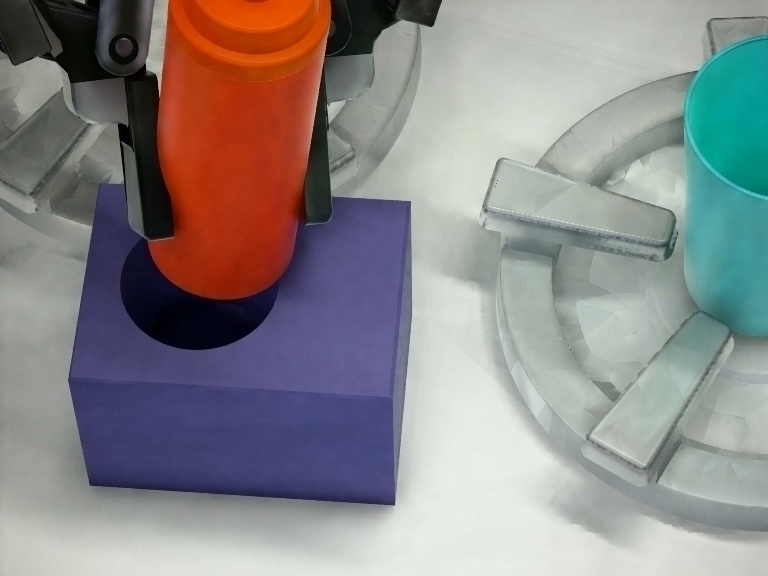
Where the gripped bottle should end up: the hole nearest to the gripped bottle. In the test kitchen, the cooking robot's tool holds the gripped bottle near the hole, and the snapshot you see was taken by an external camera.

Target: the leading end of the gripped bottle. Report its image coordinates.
(220, 242)

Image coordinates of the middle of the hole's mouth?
(199, 281)

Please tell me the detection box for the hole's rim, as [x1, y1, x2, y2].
[120, 214, 279, 349]

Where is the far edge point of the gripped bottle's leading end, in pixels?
(212, 183)

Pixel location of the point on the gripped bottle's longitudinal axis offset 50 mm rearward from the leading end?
(237, 109)

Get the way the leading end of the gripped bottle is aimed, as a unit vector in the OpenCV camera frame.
[-0.12, 0.58, 0.81]

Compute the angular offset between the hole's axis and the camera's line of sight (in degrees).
32°

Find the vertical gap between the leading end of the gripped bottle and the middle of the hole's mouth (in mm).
2.5 mm

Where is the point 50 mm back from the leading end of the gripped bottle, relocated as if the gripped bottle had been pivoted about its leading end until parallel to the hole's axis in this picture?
(206, 119)

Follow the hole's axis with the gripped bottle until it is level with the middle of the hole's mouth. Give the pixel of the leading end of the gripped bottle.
(221, 248)

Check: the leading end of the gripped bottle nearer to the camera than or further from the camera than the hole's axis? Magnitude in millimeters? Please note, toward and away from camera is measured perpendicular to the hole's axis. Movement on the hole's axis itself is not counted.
further, 8.6 mm

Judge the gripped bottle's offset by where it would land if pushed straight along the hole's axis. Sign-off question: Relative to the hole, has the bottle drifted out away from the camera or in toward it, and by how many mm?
Out away from the camera, 8.6 mm

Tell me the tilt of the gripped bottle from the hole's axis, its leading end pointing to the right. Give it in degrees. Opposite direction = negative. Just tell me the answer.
-8

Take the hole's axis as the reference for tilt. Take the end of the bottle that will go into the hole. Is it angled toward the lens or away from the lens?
Toward the lens

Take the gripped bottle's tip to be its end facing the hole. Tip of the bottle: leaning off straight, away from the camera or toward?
Toward
